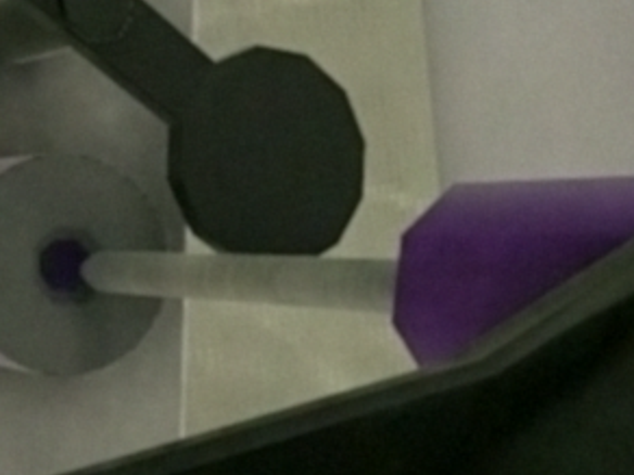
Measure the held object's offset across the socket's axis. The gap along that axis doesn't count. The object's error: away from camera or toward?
Away from the camera.
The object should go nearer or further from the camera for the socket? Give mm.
Nearer, 2.2 mm.
